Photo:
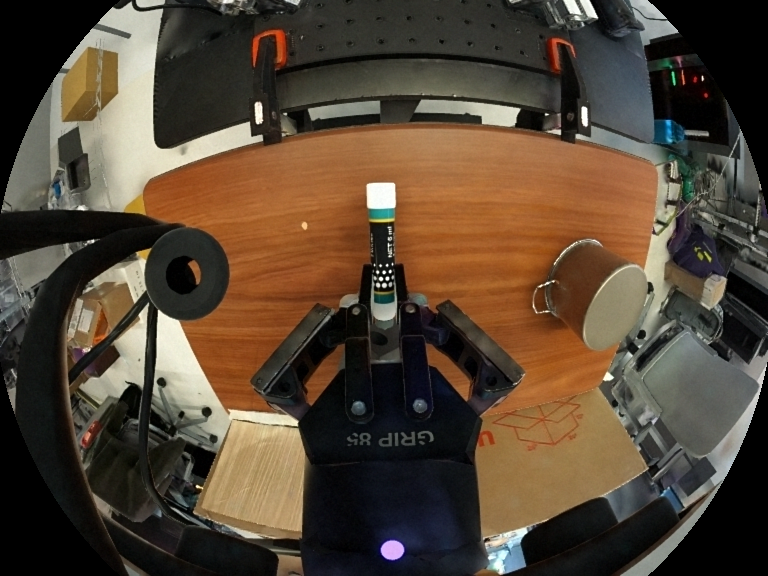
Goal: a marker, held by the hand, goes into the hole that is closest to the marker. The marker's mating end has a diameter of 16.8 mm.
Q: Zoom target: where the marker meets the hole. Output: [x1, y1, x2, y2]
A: [330, 270, 470, 410]
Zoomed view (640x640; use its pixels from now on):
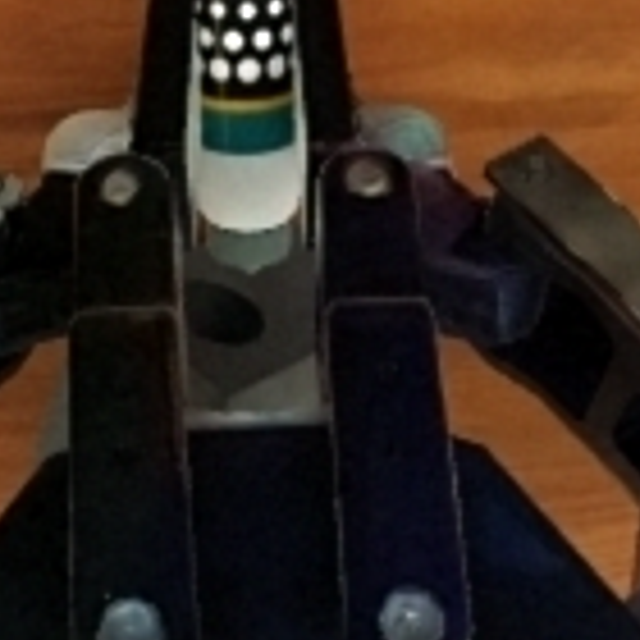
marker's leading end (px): (250, 271)
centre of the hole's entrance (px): (216, 312)
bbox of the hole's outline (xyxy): [167, 280, 264, 345]
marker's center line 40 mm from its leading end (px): (243, 36)
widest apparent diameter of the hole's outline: 103 px
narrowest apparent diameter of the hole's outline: 57 px
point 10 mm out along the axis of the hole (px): (234, 267)
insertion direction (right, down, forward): [-0.32, 0.86, 0.40]
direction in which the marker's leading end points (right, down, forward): [0.03, 0.94, 0.35]
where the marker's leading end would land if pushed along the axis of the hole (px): (216, 354)
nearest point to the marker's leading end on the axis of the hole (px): (248, 231)

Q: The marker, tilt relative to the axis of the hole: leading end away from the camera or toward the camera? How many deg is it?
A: toward, 1°

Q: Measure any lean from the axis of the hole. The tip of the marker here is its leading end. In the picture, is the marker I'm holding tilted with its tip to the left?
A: No

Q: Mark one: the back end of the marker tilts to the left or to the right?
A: left

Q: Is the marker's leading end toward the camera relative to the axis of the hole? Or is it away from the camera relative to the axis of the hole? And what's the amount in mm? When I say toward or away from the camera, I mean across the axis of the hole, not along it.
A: toward, 11.9 mm

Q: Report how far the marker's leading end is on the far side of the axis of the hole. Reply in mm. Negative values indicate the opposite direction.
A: -11.9
